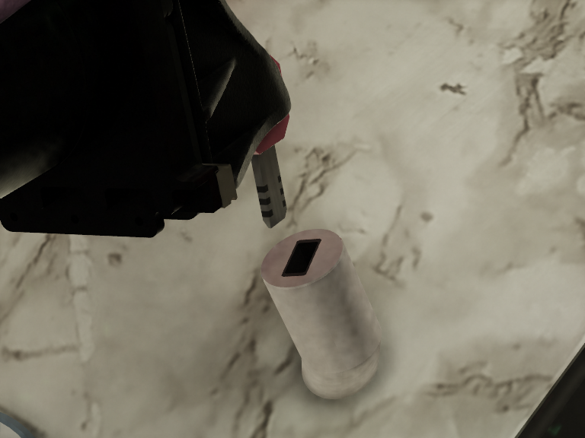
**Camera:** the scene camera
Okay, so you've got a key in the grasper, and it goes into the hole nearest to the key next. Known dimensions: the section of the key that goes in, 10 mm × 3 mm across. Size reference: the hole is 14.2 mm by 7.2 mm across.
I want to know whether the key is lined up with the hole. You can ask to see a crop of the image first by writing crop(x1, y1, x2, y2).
crop(160, 120, 390, 350)
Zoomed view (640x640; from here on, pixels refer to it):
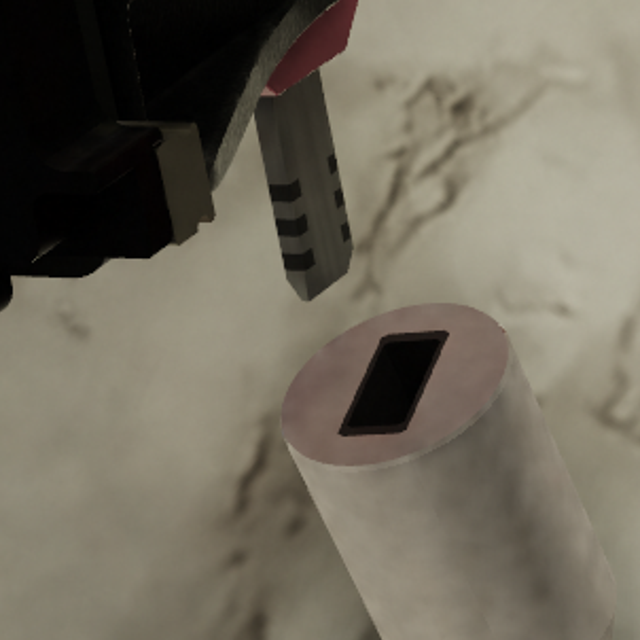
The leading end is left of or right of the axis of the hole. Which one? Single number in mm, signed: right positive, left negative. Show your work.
Leading end at (325, 288), hole at (393, 382)
Gap along the axis ≈ 14.2 mm
Pushed straight in, it lands at (370, 384)
Its miss has a component of 22.1 px left
Scale that way ≈ 8.97 px/mm
Offset = 22.1 / 8.97 = 2.5 mm
Answer: -2.5
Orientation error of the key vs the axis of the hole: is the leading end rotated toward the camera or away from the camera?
Toward
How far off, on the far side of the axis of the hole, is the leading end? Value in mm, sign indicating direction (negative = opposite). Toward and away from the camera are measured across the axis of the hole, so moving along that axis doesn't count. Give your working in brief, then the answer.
Leading end at (325, 288), hole at (393, 382)
Gap along the axis ≈ 14.2 mm
Pushed straight in, it lands at (370, 384)
Its miss has a component of 9.1 px away from the camera
Scale that way ≈ 5.2 px/mm
Offset = 9.1 / 5.2 = 1.7 mm
Answer: +1.7
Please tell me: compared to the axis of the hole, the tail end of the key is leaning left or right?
Right
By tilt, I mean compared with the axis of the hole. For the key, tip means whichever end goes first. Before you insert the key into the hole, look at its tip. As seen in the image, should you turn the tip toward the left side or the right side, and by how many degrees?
The right side, 13 degrees
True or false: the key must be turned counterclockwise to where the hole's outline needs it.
True
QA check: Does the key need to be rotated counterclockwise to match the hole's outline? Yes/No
Yes
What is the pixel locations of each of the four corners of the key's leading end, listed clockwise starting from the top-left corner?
(295, 304), (338, 271), (354, 272), (311, 304)
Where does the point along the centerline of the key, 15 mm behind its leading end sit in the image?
(300, 160)
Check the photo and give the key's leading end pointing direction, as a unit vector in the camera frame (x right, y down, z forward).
[0.18, 0.92, 0.35]
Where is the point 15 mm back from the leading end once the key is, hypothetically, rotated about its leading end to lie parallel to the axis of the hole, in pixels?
(275, 183)
